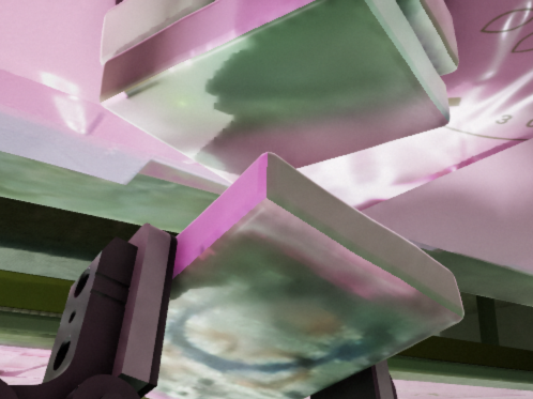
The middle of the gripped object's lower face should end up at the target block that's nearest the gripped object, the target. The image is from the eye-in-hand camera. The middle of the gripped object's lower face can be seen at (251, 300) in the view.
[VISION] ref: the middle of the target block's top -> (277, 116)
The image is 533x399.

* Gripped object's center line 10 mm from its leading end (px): (250, 334)
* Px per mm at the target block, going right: 3.9
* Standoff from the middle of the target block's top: 47 mm
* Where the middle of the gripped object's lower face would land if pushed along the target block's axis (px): (254, 133)
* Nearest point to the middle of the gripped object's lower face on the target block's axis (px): (276, 291)
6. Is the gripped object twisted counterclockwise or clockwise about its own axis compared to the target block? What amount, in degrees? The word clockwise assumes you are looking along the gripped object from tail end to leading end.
Counterclockwise, 17°
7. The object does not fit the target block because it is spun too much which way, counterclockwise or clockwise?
counterclockwise
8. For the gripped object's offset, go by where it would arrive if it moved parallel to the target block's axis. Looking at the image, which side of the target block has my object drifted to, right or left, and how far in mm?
Left, 6 mm
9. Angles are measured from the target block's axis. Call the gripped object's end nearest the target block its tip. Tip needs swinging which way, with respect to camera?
Toward the camera.
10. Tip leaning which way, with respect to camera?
Away from the camera.
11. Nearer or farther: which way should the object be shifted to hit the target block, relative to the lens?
Nearer
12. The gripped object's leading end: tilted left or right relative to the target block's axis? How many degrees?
Right, 1°
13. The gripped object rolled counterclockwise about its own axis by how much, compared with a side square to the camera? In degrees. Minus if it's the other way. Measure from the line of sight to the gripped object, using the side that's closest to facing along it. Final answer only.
-36
